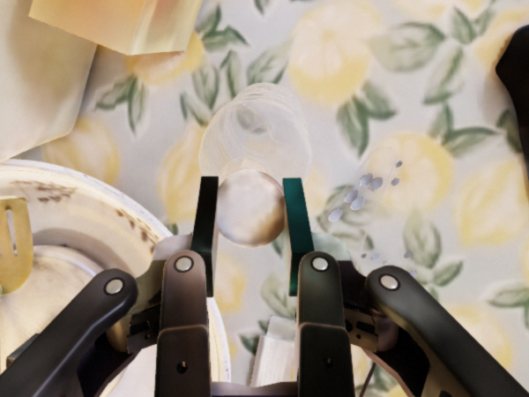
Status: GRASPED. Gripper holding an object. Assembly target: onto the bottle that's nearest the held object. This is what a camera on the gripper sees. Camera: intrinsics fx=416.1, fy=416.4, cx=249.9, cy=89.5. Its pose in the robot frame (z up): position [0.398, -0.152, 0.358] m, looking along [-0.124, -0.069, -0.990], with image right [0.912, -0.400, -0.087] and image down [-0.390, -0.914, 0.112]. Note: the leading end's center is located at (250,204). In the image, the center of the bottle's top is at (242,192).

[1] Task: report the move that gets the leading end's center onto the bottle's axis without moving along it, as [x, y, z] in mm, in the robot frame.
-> [-2.2, 4.1, 0.0]
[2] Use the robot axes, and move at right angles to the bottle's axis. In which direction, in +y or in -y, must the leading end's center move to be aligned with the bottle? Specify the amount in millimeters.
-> 4 mm +y
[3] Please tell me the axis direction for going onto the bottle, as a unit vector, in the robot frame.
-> [0.00, 0.00, -1.00]
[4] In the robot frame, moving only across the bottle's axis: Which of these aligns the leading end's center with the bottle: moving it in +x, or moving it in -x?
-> -x
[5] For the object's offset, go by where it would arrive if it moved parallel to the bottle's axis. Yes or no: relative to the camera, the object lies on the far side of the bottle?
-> Yes
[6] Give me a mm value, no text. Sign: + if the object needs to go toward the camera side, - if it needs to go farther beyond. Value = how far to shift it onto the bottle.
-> 2
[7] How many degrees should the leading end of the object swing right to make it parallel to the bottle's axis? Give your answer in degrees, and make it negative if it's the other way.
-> 2
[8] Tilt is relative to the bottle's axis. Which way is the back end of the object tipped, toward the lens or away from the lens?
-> Toward the lens
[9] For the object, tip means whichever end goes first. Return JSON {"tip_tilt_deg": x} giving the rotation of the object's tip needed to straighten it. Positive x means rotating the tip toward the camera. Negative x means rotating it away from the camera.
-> {"tip_tilt_deg": 16}
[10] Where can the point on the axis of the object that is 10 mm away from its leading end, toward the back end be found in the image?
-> (250,208)
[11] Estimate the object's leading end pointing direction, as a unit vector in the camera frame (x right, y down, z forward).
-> [-0.01, 0.15, 0.99]
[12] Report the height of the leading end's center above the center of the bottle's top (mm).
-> 6
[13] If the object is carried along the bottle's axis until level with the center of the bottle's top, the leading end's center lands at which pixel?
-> (251,199)
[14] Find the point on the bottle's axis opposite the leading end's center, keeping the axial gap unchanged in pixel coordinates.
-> (241,197)
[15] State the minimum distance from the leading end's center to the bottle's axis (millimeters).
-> 5
